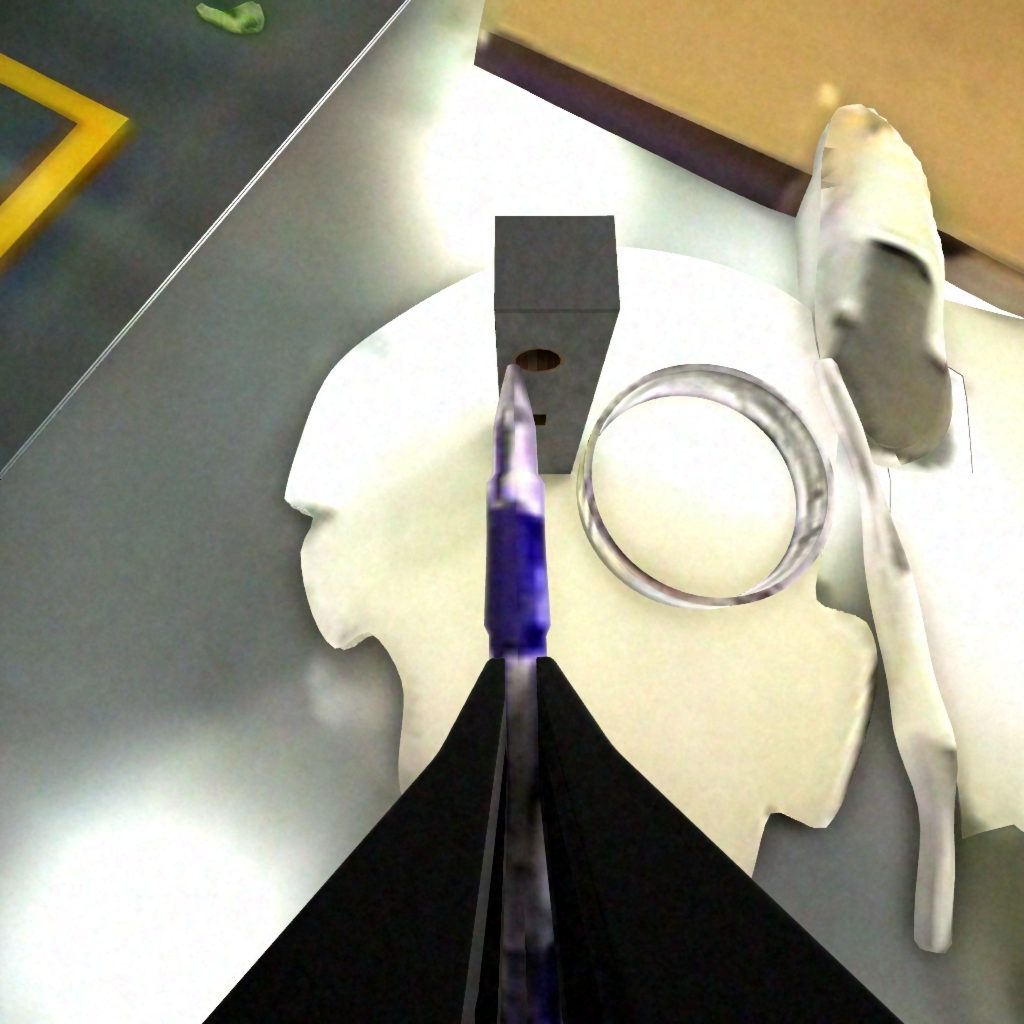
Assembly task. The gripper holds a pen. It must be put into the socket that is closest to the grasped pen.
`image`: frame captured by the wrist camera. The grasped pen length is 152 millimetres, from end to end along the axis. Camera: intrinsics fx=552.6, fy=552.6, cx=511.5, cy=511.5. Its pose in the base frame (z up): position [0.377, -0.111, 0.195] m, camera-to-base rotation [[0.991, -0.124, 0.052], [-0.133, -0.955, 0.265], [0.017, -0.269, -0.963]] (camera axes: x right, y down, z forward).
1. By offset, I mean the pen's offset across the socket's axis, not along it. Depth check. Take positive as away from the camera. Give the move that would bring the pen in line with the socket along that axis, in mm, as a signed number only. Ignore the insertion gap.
+4

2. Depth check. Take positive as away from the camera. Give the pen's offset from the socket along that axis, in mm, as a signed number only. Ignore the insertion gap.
-4

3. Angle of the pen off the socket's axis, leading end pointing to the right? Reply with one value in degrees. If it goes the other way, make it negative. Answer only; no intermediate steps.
-1

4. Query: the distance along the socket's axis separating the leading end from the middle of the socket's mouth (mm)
4

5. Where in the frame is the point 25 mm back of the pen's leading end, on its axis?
(515,479)

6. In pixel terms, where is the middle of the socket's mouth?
(538,361)

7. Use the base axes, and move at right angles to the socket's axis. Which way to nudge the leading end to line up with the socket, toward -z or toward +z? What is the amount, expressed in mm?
4 mm -z

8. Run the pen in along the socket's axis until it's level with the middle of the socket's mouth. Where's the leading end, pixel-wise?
(513,352)

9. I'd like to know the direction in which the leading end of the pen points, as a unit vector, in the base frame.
[0.11, 0.99, 0.10]

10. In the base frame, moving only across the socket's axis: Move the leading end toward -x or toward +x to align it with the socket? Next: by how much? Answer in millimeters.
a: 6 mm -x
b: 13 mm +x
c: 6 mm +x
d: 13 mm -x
c

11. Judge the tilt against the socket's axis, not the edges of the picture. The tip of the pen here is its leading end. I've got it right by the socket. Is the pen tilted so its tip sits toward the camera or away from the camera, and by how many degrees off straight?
Tip toward the camera, 6°

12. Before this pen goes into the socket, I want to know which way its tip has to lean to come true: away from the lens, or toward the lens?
Away from the lens

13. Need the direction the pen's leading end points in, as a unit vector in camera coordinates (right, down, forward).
[-0.02, -0.98, 0.18]

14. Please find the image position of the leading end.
(513,366)

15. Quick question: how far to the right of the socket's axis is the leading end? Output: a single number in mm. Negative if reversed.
-5

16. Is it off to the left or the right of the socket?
left

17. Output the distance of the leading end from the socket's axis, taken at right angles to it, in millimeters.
7
